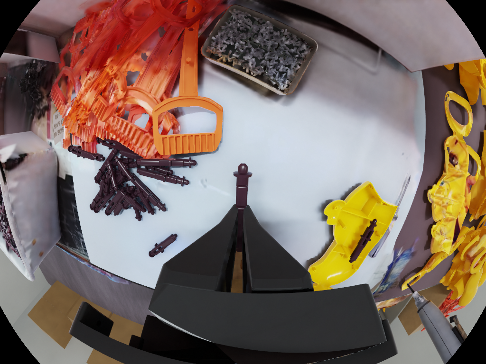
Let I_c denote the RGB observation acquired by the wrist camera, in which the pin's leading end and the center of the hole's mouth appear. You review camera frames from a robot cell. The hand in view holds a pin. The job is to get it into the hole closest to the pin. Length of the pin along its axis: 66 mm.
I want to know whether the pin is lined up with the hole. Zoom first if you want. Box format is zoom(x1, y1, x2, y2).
zoom(190, 190, 290, 290)
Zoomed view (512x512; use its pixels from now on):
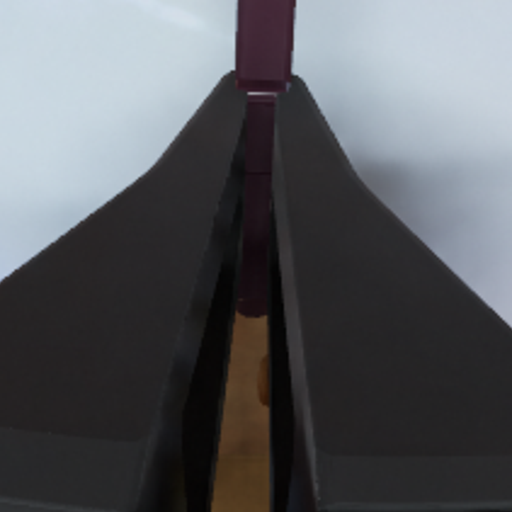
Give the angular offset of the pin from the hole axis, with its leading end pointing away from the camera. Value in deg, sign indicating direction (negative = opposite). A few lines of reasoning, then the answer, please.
If it were straight, the pin would be seen about 51° from end-on
It's seen about 50° from end-on
Its tail end leans 51 - 50 = 1° closer to the camera, so its leading end points farther from the camera
Answer: +1
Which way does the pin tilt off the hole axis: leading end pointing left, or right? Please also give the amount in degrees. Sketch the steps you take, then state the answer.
Leading end at [253, 307]
30 mm back along its center line: [261, 132]
If it were straight, that would be at [238, 130]
The difference has a component of 22.2 px right
At about 7.61 px/mm, that's 22.2 / 7.61 = 2.9 mm
Its tail end leans asin(2.9 / 30) = 6° that way, so its leading end points left
Answer: left, 6°
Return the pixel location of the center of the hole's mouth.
[290, 379]
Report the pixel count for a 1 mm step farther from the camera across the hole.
4.3
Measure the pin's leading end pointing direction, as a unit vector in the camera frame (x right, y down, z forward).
[-0.04, 0.94, 0.33]
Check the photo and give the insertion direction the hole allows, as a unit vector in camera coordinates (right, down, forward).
[0.06, 0.95, 0.31]
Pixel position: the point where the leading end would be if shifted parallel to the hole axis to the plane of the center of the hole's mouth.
[260, 380]
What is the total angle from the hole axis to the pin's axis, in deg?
6°
